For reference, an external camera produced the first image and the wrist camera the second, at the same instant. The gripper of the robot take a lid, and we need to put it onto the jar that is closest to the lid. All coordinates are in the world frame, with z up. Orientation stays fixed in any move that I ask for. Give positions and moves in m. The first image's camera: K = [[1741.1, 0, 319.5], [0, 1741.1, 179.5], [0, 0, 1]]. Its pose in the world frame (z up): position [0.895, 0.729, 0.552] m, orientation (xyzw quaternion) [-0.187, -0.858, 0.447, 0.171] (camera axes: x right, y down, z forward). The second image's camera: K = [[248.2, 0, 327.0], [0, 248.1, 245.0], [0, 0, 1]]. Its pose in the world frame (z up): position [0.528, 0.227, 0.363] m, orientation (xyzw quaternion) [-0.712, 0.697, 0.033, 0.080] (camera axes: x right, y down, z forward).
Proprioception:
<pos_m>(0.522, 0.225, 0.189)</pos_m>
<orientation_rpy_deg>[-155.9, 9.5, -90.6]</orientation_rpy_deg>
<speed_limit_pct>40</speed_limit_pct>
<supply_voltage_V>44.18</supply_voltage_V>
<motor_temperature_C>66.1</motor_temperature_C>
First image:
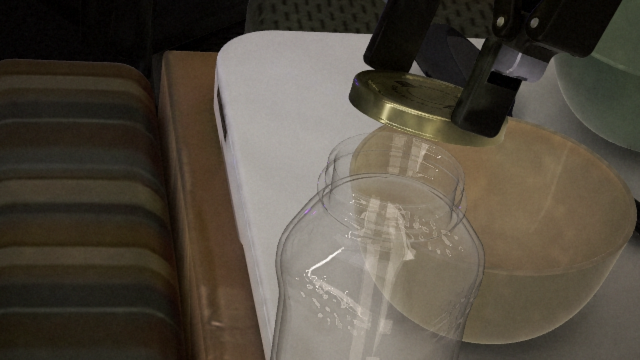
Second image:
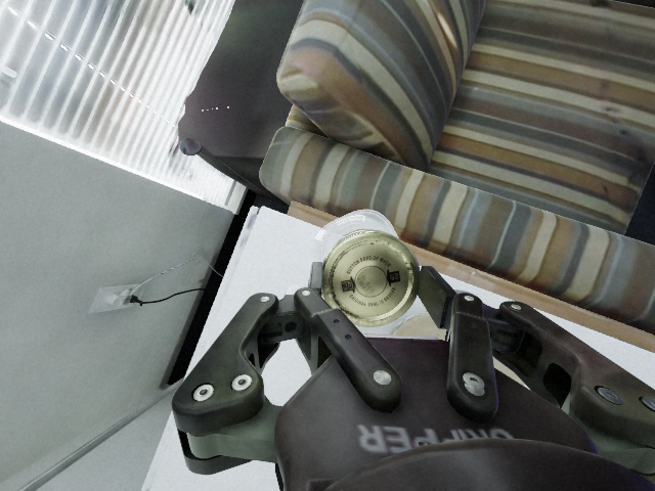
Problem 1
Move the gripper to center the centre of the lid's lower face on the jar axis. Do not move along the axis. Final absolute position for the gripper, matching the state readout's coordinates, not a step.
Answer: (0.539, 0.234, 0.189)
